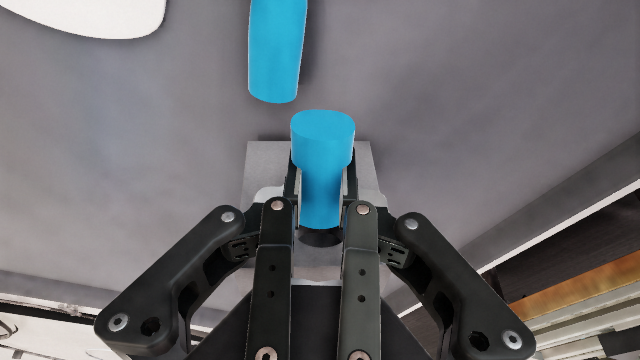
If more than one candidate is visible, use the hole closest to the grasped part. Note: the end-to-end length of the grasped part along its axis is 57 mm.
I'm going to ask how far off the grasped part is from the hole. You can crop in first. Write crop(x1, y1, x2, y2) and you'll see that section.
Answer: crop(240, 100, 420, 280)
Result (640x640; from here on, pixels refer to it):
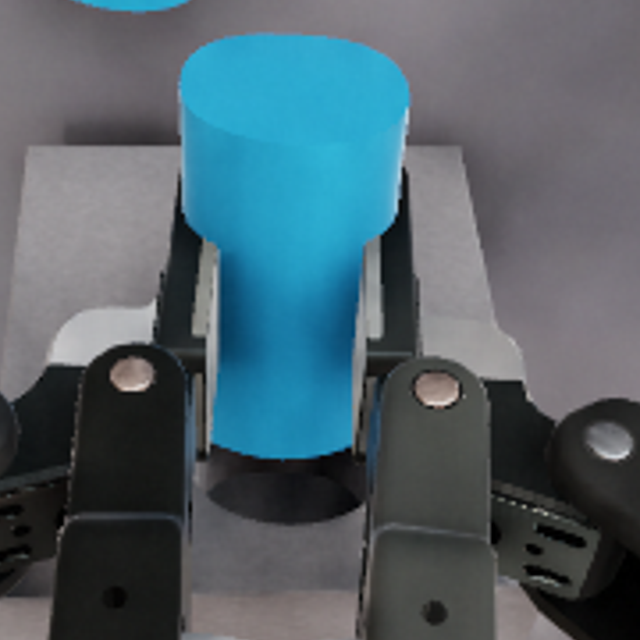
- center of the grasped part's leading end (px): x=281, y=396
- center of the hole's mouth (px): x=288, y=455
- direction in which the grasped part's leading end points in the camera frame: [-0.06, 0.72, 0.69]
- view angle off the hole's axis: 32 deg
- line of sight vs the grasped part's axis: 41 deg
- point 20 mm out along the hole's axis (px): x=295, y=382
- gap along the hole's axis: 12 mm
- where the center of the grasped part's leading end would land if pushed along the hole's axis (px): x=277, y=438
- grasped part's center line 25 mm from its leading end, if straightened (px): x=289, y=293

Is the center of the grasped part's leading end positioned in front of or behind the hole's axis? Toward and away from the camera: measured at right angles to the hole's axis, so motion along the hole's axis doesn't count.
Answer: behind

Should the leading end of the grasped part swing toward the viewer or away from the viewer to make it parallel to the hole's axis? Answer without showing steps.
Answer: away

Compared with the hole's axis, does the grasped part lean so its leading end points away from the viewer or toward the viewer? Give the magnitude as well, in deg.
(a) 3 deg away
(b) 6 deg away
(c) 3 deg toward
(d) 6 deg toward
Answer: d
